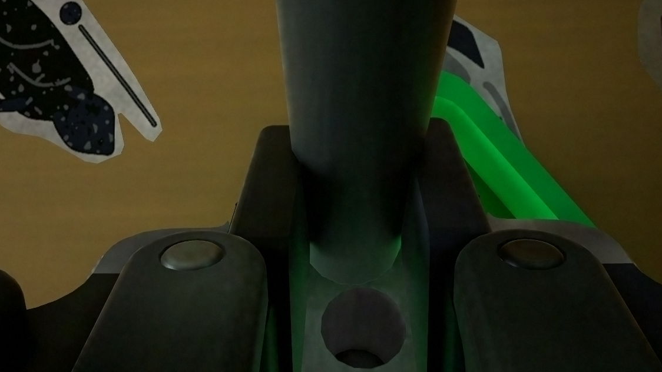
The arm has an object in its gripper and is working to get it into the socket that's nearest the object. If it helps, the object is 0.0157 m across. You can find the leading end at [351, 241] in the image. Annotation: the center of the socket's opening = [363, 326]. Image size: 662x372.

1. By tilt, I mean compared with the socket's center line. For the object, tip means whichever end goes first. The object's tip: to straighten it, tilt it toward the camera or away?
Toward, by 8°.
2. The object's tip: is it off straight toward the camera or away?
Away, by 8°.
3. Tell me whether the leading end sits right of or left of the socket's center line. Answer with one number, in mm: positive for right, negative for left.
-3.7
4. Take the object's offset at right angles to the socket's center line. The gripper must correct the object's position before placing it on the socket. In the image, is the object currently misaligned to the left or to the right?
To the left
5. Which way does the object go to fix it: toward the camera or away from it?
Toward the camera, 1.6 mm.
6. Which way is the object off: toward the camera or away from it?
Away from the camera, 1.6 mm.
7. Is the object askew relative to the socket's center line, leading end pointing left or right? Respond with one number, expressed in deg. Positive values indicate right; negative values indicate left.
0
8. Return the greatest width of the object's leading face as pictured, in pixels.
97 px
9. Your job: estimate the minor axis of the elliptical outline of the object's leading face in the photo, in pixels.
90 px
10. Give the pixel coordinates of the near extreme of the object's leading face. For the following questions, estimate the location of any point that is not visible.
[346, 287]
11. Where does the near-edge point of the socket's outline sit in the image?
[359, 368]
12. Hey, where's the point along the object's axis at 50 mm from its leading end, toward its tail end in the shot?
[360, 77]
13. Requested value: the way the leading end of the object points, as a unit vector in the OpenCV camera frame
[0.02, 0.44, 0.90]
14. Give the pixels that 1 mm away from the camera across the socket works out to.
4.8
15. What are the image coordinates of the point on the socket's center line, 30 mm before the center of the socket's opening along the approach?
[372, 257]
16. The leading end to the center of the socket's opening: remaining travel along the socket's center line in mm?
32.0 mm
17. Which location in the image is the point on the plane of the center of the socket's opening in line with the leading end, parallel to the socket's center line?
[345, 317]
